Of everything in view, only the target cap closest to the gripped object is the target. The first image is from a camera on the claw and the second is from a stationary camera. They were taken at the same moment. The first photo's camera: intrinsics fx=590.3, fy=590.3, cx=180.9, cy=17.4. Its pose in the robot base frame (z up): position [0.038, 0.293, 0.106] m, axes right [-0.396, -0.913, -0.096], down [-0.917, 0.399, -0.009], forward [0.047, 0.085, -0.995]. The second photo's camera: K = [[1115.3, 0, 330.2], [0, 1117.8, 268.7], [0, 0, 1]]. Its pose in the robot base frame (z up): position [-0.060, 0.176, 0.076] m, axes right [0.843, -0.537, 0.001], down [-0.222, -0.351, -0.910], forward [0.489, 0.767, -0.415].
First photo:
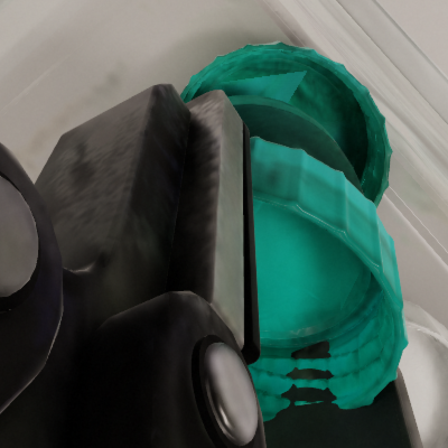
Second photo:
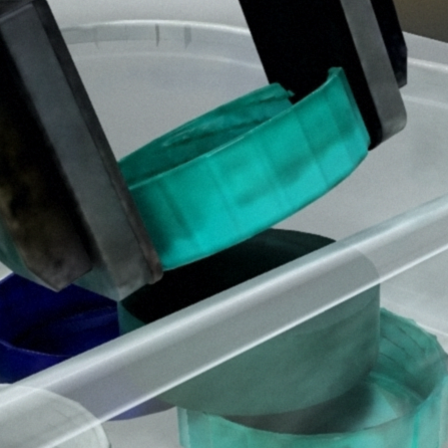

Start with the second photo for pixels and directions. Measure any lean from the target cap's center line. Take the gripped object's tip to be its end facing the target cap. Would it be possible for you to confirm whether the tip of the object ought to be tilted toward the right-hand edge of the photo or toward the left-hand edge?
It ought to be tilted toward the left-hand edge.

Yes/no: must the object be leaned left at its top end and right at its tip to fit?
no

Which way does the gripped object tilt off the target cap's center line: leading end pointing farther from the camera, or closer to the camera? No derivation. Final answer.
closer

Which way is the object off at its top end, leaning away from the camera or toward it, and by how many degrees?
Away from the camera, 9°

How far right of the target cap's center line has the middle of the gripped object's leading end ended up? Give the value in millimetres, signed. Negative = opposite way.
-0.4

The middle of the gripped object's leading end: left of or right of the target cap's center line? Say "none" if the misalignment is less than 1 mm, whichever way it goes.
none
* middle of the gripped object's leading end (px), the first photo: (250, 246)
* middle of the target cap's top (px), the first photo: (249, 219)
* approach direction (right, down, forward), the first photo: [0.10, 0.01, 1.00]
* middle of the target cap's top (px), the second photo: (249, 277)
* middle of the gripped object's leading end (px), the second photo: (244, 208)
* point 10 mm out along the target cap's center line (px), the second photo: (246, 212)
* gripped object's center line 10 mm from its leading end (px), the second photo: (211, 144)
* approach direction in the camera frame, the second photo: [0.00, 0.91, 0.41]
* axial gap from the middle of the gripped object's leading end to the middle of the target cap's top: 10.7 mm
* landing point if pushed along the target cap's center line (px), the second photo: (246, 278)
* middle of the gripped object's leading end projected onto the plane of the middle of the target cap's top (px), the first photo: (249, 222)

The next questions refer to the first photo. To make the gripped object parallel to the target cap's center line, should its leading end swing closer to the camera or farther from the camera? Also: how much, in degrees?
24° farther

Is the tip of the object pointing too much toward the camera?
Yes
